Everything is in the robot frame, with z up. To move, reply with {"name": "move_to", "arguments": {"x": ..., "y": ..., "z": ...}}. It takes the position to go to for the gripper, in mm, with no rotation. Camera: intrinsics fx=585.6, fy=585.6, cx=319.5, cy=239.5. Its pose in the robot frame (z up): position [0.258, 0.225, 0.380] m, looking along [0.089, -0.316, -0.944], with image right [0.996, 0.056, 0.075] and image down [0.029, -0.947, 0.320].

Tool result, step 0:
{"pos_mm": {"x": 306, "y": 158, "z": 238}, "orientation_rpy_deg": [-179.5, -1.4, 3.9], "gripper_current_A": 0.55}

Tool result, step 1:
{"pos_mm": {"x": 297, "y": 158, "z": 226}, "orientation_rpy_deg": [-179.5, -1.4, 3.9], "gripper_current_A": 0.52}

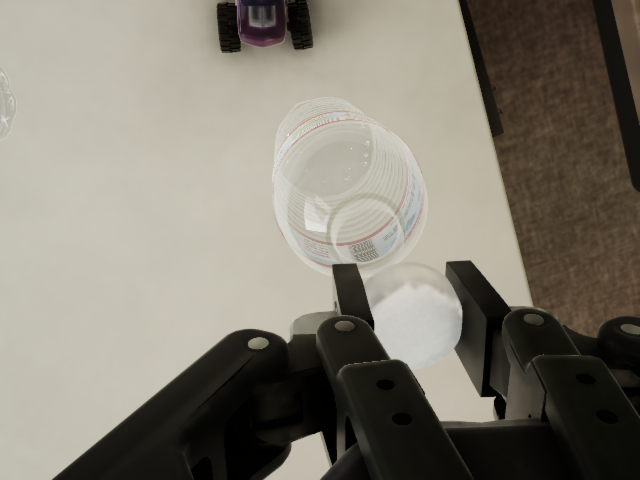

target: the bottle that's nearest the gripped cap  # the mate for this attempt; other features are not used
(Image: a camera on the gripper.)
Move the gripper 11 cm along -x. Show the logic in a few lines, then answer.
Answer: Now at {"x": 297, "y": 158, "z": 226}
Move by {"x": -110, "y": 0, "z": 0}
x: 297 - 110 = 187
y: 158 + 0 = 158
z: 226 + 0 = 226
So: {"name": "move_to", "arguments": {"x": 187, "y": 158, "z": 226}}

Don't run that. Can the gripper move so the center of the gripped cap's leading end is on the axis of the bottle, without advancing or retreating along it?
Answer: {"name": "move_to", "arguments": {"x": 292, "y": 166, "z": 226}}
